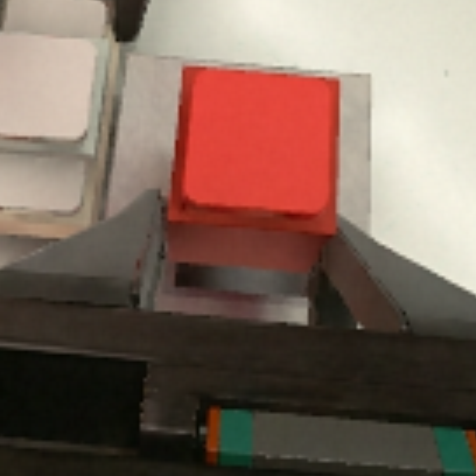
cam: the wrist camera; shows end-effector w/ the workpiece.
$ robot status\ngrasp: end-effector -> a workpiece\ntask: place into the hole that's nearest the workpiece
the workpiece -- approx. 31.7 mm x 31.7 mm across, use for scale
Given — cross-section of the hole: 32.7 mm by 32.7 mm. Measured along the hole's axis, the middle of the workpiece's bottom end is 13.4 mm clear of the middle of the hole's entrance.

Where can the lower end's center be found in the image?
(243, 198)
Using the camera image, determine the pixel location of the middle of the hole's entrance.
(245, 223)
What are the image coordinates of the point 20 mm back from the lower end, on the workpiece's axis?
(250, 173)
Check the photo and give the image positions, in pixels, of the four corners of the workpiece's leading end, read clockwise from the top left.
(181, 127), (313, 139), (309, 273), (168, 261)
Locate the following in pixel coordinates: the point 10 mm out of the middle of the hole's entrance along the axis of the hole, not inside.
(248, 214)
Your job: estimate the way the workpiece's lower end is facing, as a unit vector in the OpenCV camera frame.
[-0.06, 0.42, 0.91]
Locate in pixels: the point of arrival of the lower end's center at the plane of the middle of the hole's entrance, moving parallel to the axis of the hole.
(240, 210)
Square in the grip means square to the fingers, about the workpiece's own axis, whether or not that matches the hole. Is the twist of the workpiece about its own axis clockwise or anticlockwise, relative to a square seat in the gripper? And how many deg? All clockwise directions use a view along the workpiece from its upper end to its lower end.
0°
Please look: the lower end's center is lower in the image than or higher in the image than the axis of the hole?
Higher
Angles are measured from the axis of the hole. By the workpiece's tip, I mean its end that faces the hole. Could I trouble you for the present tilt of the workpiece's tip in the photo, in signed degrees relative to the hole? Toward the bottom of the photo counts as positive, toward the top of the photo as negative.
+2°
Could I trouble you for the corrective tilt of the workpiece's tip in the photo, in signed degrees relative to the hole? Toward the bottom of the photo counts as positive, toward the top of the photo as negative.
-2°
